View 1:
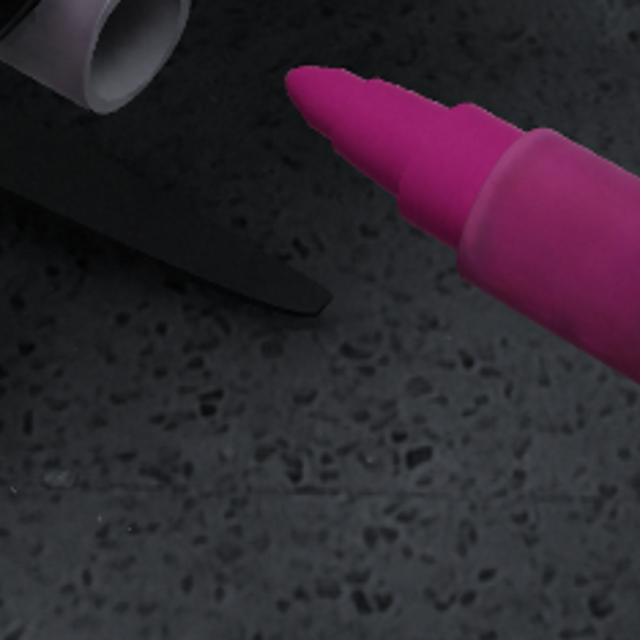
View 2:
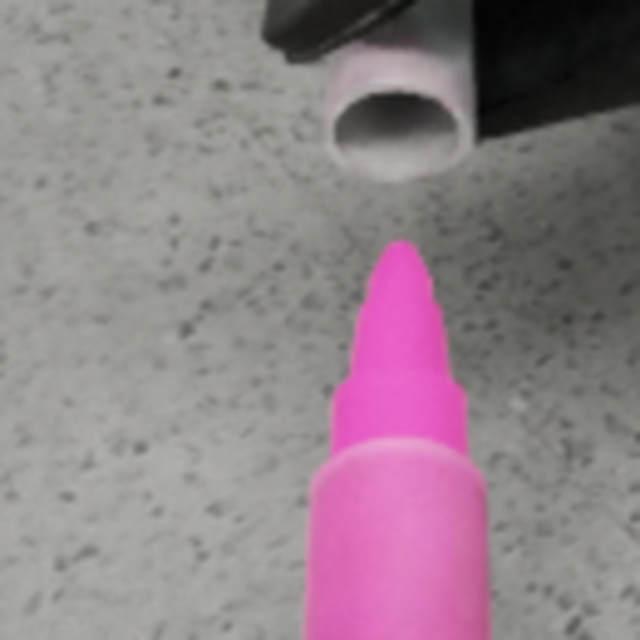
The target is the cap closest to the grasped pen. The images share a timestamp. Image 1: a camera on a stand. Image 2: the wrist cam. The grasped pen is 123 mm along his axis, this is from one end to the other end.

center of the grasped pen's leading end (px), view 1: (289,76)
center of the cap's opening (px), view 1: (135,37)
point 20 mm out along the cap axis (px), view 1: (303,132)
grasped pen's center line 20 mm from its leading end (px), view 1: (465,177)
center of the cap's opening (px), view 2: (397,134)
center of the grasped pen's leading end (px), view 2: (400,244)
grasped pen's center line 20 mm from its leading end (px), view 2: (399,431)
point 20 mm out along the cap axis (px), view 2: (396,296)
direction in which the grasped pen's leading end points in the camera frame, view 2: [-0.03, -0.84, 0.54]
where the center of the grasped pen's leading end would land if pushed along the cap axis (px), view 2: (401,98)
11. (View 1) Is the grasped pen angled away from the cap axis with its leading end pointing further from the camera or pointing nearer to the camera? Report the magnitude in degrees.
nearer, 0.5°
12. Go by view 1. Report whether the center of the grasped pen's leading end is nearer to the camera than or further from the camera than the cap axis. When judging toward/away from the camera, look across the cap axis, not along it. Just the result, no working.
nearer
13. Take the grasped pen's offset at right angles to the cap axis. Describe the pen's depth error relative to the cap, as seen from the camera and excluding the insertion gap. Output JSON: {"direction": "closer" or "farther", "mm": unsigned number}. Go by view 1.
{"direction": "closer", "mm": 3.7}
